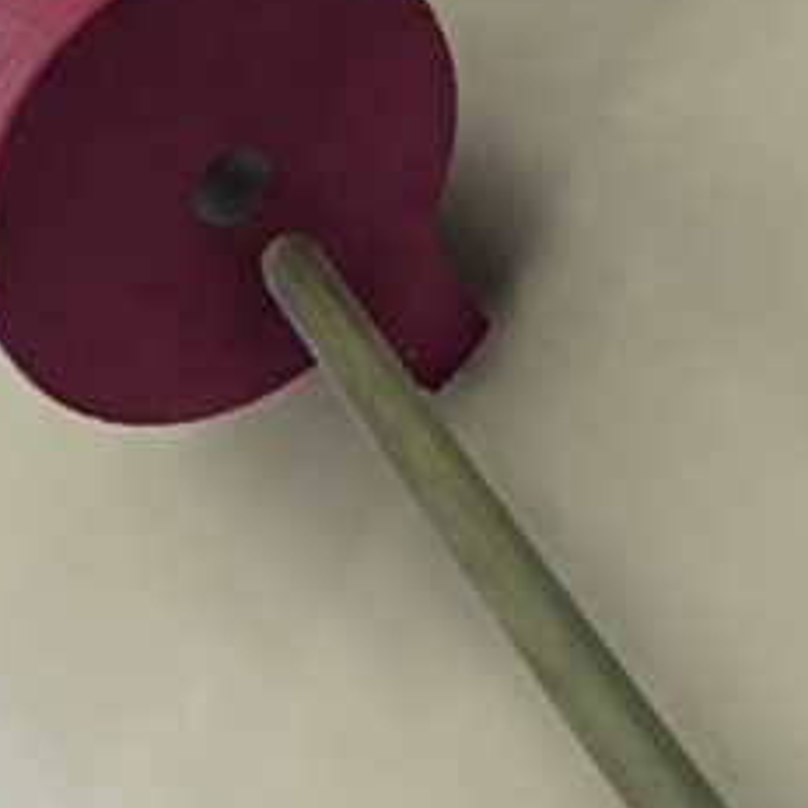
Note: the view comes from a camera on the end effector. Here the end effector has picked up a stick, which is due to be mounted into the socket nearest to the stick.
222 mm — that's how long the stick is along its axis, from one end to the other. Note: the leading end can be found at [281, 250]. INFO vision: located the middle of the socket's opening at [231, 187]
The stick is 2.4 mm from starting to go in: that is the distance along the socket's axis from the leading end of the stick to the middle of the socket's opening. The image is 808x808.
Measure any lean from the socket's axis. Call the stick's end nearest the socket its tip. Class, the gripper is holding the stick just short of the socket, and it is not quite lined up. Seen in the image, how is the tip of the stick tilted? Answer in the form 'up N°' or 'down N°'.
up 12°
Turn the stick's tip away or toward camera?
away
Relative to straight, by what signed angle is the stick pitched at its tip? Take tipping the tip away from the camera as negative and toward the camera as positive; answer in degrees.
+6°
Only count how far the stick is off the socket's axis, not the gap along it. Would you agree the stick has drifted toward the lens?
No
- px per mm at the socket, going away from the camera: 10.3
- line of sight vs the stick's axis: 40°
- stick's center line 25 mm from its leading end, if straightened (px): [435, 356]
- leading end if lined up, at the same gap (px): [243, 194]
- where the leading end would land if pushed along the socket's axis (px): [269, 242]
